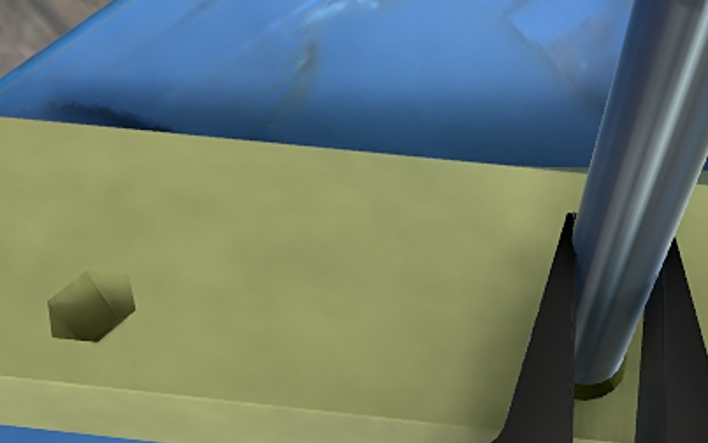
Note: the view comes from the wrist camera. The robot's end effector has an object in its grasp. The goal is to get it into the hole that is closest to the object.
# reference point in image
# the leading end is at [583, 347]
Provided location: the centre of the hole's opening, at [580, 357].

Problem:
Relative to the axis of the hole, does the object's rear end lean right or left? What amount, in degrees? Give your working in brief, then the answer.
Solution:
Leading end at [583, 347]
50 mm back along its center line: [665, 105]
If it were straight, that would be at [624, 100]
The difference has a component of 42.0 px right
At about 10.19 px/mm, that's 42.0 / 10.19 = 4.1 mm
Its rear end leans asin(4.1 / 50) = 5° that way, so its leading end points left
So: 5 degrees right
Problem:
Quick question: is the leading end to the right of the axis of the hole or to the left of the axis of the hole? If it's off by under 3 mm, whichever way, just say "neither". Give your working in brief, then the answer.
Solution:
Leading end at [583, 347], hole at [580, 357]
Gap along the axis ≈ 3.8 mm
Pushed straight in, it lands at [581, 360]
Its miss has a component of 1.2 px right
Scale that way ≈ 6.8 px/mm
Offset = 1.2 / 6.8 = 0.2 mm
So: neither
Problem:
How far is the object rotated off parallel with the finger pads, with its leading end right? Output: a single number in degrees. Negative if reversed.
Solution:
-1
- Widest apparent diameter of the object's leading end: 81 px
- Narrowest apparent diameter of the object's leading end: 70 px
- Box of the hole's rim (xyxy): [534, 316, 627, 400]
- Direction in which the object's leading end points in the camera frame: [-0.11, 0.62, 0.78]
